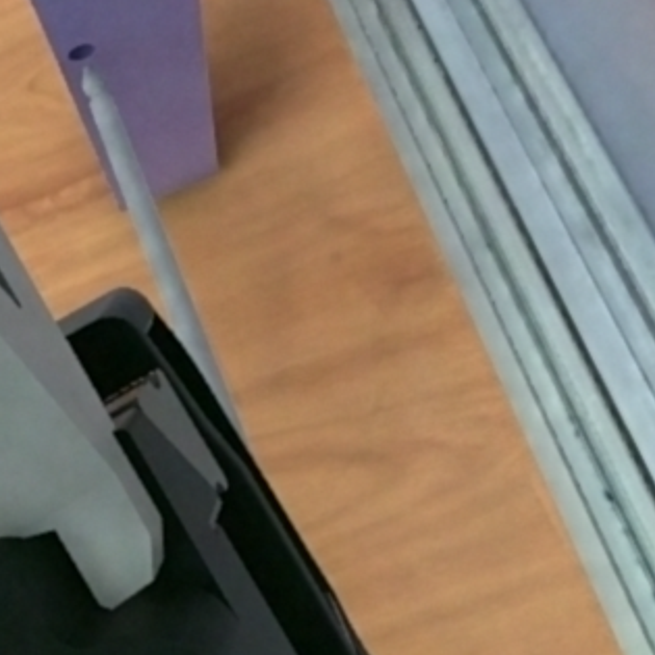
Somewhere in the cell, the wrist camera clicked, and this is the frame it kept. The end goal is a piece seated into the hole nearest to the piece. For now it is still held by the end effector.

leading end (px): x=88, y=67
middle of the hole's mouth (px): x=81, y=52
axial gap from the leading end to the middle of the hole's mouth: 4.9 mm
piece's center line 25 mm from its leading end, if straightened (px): x=120, y=150
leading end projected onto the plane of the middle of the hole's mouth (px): x=82, y=52
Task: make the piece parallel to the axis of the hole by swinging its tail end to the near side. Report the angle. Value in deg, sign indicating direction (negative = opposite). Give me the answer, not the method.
-9
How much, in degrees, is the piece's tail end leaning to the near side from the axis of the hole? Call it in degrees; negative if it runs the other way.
9
